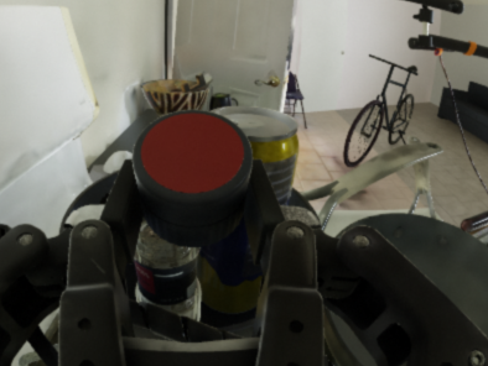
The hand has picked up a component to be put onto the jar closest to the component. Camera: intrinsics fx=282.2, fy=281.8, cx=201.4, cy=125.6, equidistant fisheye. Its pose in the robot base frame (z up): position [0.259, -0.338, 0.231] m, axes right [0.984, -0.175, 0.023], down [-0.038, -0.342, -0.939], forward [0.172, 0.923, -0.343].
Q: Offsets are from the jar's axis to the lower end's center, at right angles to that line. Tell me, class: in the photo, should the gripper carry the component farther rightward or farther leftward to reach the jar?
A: It should carry it farther leftward.
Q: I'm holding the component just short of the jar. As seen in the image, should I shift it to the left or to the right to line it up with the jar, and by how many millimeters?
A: To the left, 14 mm
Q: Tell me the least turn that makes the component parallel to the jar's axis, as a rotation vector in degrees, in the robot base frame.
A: [-25, 5, 0]
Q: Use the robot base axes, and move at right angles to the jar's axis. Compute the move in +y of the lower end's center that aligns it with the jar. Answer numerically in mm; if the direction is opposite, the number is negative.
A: 19
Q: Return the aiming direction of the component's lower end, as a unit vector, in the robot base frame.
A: [0.08, 0.42, -0.90]
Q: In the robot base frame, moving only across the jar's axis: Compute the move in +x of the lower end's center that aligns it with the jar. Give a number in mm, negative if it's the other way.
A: -13
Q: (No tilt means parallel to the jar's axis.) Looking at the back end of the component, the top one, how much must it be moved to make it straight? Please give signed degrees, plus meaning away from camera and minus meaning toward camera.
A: +25°
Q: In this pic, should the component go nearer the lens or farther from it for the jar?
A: Farther
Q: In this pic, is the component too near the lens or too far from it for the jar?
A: Too near
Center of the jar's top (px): (163, 221)
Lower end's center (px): (193, 199)
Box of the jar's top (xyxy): [131, 203, 194, 243]
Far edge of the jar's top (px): (163, 203)
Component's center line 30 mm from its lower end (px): (192, 155)
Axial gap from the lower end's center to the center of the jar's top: 27 mm
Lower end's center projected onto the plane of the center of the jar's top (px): (192, 244)
